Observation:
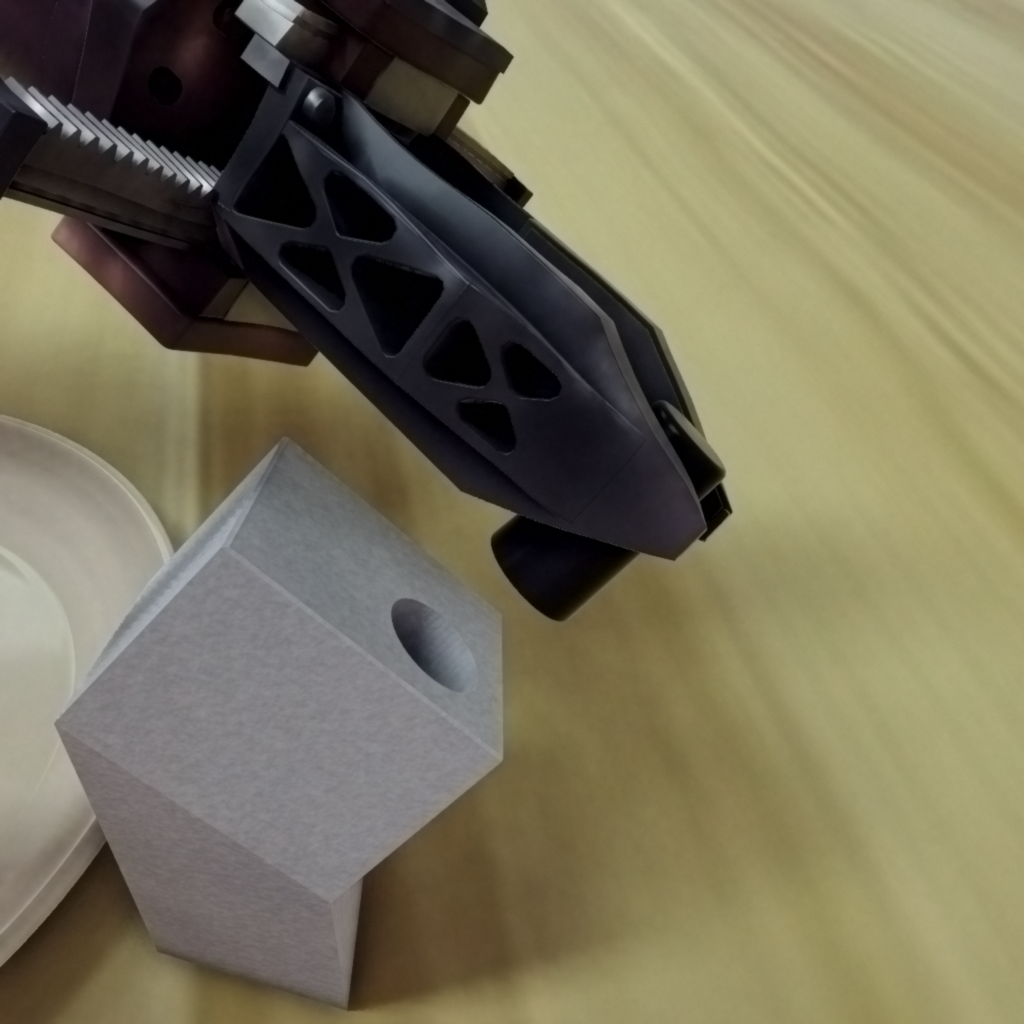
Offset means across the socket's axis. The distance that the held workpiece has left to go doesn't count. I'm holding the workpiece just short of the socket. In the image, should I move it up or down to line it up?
up

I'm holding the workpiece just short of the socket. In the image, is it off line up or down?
down
